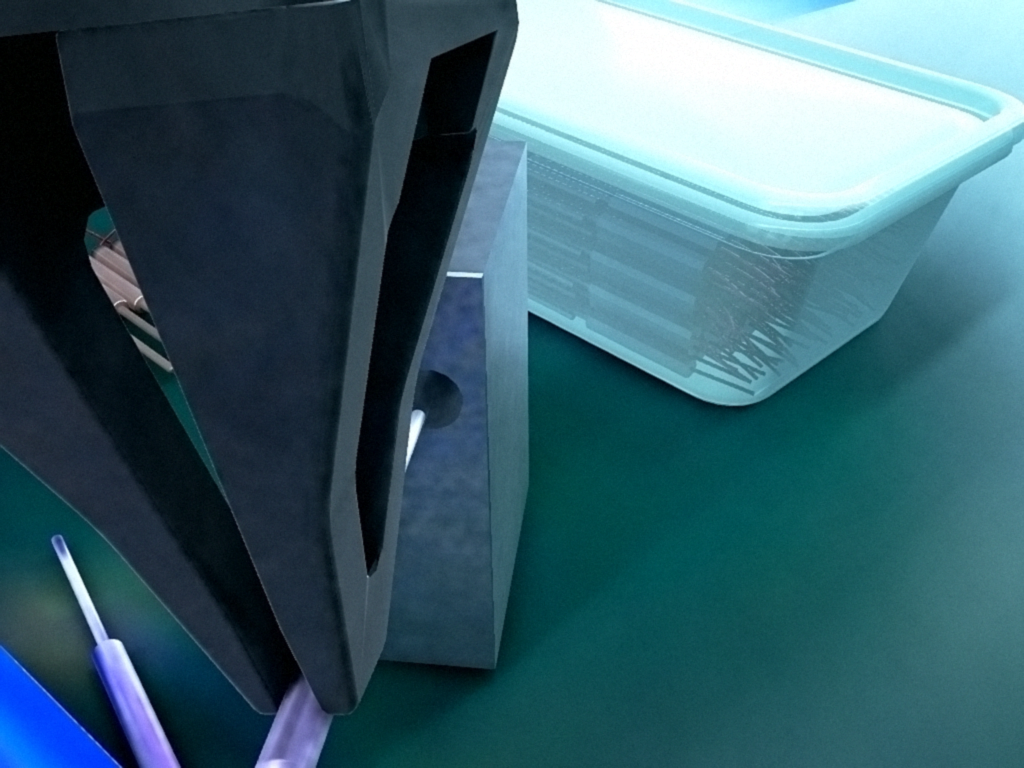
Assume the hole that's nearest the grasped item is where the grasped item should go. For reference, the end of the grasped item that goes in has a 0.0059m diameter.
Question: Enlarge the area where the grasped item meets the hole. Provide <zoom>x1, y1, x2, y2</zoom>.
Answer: <zoom>370, 320, 540, 490</zoom>
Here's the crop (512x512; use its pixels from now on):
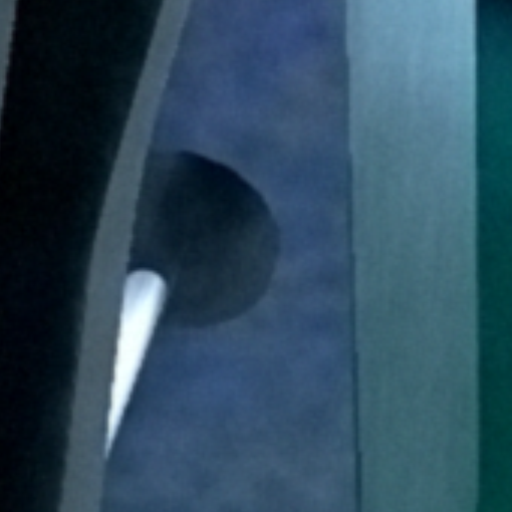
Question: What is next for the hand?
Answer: It's lined up and straight, so slide it straight in.
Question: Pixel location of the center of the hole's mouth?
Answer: (175, 240)
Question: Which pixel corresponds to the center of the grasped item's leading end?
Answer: (146, 284)
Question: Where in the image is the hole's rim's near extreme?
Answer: (205, 155)
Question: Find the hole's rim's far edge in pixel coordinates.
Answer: (146, 321)
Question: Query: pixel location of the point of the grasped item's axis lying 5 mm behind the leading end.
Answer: (127, 335)
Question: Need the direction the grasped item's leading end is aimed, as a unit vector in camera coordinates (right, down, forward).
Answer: [0.12, -0.51, 0.85]
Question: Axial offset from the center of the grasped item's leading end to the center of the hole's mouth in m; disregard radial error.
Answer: 0.0071 m
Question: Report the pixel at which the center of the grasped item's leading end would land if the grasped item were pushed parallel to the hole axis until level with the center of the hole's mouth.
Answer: (172, 213)
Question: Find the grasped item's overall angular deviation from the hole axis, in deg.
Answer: 2
